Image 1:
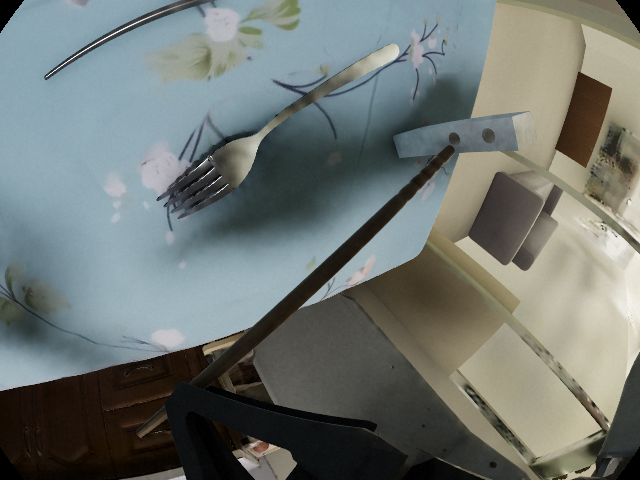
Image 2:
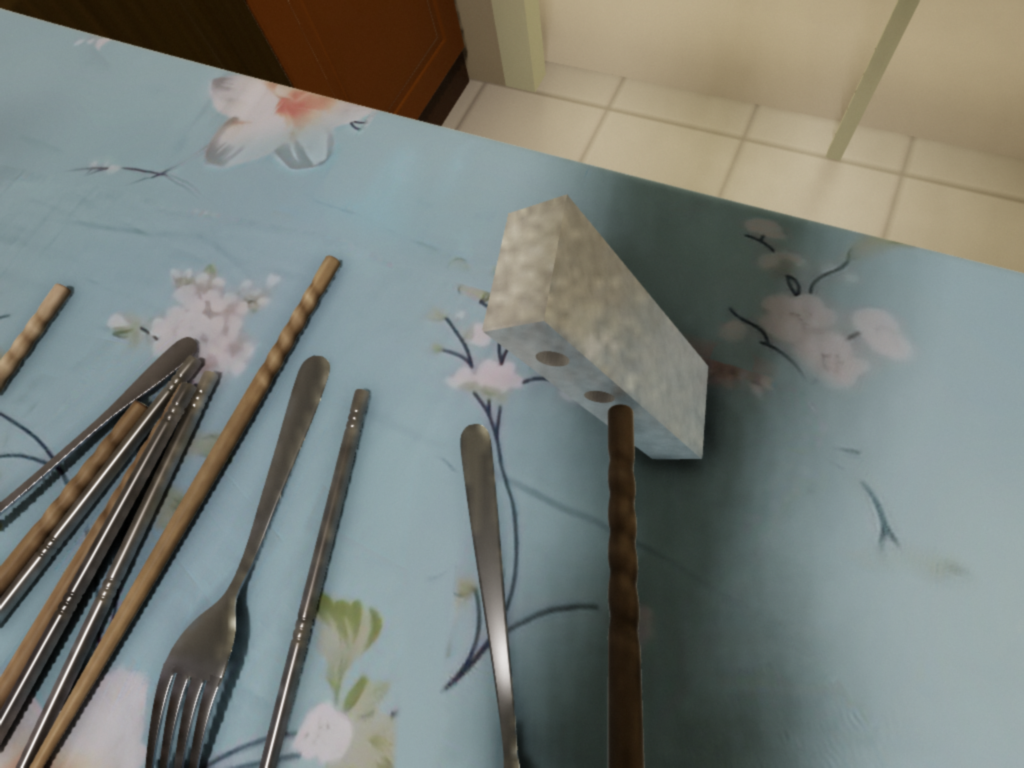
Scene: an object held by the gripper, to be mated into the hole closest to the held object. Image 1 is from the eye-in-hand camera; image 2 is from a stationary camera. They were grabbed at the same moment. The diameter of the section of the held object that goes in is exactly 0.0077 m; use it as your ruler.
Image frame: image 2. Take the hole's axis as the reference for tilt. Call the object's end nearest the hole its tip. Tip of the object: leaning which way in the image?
Left

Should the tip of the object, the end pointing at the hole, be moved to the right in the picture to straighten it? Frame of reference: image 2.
Yes

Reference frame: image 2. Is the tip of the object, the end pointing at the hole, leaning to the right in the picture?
No

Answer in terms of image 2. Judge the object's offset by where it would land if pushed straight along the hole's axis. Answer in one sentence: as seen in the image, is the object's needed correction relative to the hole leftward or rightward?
Its needed correction is leftward.

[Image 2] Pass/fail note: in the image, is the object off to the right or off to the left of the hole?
Off to the right

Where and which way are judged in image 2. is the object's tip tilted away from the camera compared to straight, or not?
yes

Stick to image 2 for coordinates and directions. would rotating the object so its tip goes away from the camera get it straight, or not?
no
